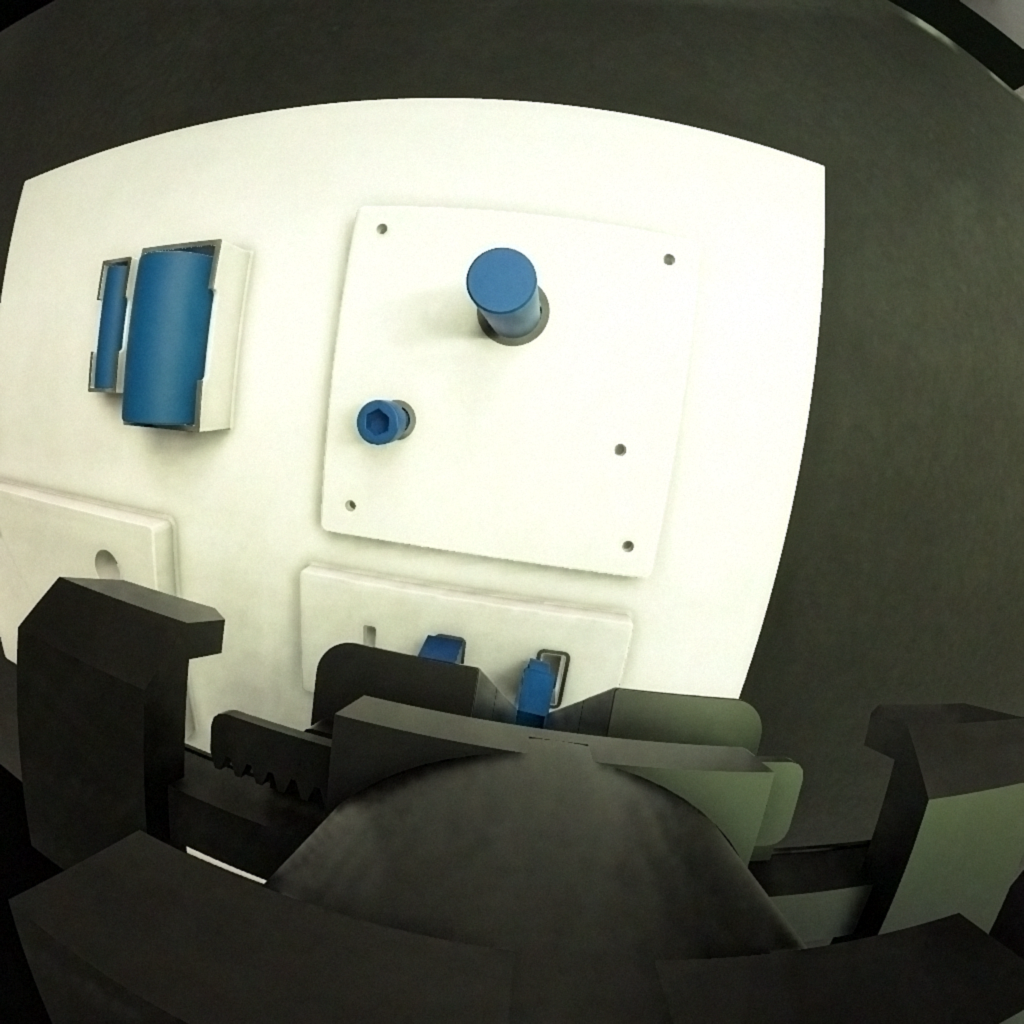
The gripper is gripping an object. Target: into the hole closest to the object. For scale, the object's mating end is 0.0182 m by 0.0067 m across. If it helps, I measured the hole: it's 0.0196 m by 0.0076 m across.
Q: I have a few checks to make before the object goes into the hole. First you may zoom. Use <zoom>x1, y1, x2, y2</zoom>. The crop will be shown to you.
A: <zoom>460, 620, 590, 750</zoom>
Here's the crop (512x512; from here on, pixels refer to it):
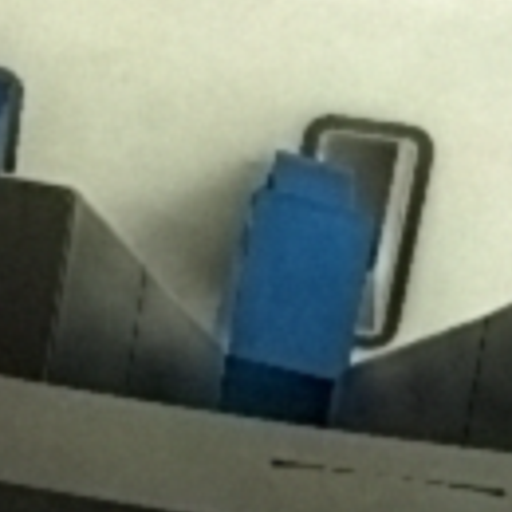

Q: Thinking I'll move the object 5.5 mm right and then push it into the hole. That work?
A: No. Roll the object 7° counterclockwise, as seen from its rear end. Then make that move, and guide it straight in.

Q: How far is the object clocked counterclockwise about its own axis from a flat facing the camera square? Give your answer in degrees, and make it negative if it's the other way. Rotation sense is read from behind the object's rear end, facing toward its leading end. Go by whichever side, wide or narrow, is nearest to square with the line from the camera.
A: -10

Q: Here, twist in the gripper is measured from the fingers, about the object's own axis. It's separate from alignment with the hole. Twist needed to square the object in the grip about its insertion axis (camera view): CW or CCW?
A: CCW
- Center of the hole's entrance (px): (351, 236)
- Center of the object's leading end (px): (287, 247)
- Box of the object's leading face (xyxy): [223, 149, 354, 339]
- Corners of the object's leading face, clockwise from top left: (277, 149), (354, 168), (297, 339), (223, 321)
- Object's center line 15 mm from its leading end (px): (278, 341)
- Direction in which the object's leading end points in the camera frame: [0.09, -0.21, 0.97]
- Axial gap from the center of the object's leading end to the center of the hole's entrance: 2.9 mm
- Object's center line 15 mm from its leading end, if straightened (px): (281, 340)
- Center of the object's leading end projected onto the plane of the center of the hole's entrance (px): (288, 230)
